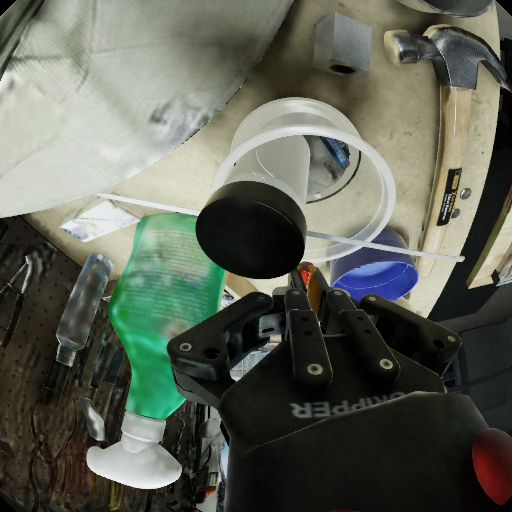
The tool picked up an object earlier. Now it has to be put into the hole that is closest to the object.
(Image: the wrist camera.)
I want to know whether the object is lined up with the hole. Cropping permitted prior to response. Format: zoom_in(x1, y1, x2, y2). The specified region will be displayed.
zoom_in(202, 0, 512, 310)
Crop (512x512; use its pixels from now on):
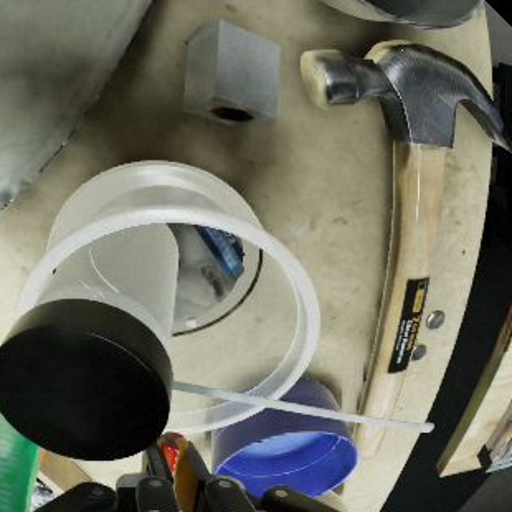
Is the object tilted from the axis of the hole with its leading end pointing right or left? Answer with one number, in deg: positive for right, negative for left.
-0.6
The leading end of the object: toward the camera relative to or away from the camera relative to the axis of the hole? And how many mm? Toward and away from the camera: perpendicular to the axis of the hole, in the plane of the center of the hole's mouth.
away, 3 mm
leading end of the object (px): (173, 438)
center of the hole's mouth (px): (231, 114)
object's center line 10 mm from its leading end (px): (169, 458)
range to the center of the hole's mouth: 14.6 cm
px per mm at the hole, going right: 3.1
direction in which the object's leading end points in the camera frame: [0.04, -0.82, -0.57]
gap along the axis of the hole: 121 mm
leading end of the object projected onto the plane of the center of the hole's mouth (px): (224, 115)
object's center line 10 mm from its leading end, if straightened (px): (168, 460)
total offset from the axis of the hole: 4 mm
